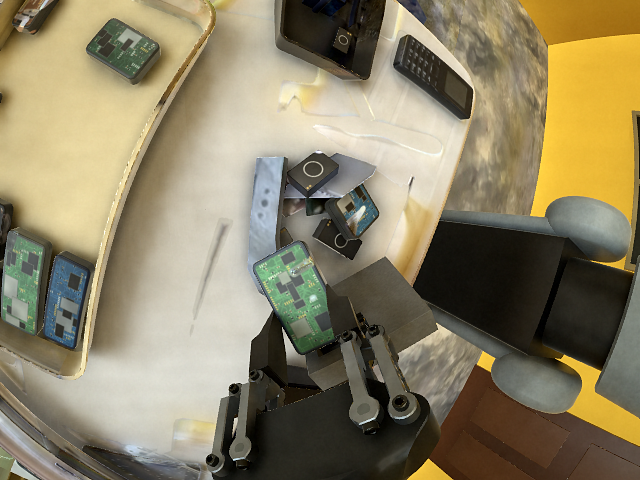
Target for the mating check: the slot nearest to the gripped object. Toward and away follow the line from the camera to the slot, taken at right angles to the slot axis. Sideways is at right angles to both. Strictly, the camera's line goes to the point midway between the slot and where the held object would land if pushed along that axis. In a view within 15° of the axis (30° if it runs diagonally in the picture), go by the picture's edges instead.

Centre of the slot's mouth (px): [342, 337]
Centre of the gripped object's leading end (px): [325, 343]
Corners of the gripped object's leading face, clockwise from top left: [304, 350], [349, 329], [349, 335], [301, 357]
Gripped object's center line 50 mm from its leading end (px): [291, 280]
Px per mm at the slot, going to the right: 1.4
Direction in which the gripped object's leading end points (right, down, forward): [0.46, 0.88, -0.06]
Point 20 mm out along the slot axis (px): [329, 318]
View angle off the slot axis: 48 deg
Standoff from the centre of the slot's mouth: 4.0 mm
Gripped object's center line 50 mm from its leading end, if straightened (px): [288, 292]
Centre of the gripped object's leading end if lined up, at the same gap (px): [339, 333]
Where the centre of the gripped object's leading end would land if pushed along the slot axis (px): [328, 346]
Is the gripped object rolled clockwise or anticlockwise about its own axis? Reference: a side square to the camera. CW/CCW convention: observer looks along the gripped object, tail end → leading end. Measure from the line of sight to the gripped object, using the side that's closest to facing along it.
Clockwise
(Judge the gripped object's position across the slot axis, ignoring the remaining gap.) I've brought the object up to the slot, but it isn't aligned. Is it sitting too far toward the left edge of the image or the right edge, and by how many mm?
The left edge, 11.7 mm
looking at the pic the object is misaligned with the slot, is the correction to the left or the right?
to the right
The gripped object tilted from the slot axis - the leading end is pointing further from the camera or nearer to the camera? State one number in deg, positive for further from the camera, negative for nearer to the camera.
-26
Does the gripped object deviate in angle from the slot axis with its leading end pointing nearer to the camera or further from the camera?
Nearer
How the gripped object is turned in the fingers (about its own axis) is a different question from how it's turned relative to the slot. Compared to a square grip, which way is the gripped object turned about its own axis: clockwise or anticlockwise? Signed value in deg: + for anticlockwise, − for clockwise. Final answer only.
1
